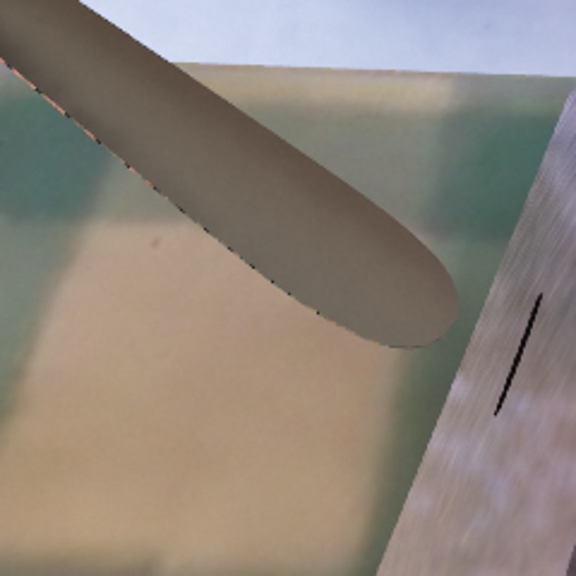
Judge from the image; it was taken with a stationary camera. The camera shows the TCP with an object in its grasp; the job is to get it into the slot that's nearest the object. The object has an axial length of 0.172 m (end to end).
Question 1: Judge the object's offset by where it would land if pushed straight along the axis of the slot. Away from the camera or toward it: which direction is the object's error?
Away from the camera.

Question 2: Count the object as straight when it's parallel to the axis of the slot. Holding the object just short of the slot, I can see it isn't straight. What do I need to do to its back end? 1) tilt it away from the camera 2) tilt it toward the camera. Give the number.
2

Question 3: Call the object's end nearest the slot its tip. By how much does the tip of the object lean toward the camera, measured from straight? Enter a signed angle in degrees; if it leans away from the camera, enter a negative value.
12°

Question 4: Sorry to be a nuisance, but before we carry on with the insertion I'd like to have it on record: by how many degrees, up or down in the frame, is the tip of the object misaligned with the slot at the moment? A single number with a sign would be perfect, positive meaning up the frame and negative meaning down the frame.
-8°

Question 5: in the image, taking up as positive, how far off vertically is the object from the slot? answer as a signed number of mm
-1.4 mm

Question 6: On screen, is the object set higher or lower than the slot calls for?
lower
